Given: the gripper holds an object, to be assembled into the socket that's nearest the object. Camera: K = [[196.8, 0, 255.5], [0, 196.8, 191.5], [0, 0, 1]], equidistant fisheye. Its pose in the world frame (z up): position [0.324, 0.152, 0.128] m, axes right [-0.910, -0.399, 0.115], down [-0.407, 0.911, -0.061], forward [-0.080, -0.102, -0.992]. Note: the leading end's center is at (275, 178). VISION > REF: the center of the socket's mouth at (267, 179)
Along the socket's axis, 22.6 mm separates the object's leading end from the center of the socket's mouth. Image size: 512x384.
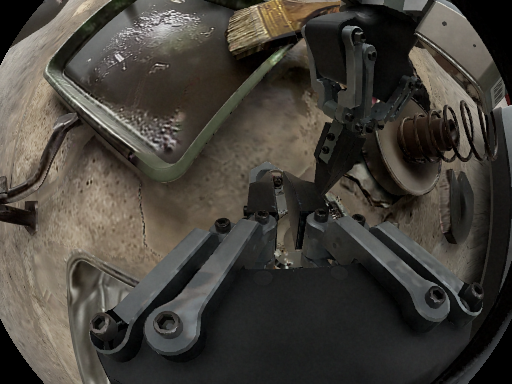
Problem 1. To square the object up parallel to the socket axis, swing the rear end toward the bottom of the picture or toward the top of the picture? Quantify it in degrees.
Up, 24°
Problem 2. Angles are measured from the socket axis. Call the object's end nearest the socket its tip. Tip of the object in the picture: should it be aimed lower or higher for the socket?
lower
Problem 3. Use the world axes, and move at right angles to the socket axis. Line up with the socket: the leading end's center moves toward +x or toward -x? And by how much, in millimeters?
+x, 2 mm
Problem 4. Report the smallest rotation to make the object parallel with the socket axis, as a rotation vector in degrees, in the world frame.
[23, 7, 0]
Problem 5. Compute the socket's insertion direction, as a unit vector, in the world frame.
[0.00, 0.00, -1.00]
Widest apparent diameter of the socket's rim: 23 px
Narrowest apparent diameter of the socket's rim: 22 px
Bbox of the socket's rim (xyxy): [255, 168, 278, 191]
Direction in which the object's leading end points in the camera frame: [-0.06, -0.35, 0.94]
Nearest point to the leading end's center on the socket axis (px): (272, 176)
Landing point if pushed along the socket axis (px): (269, 182)
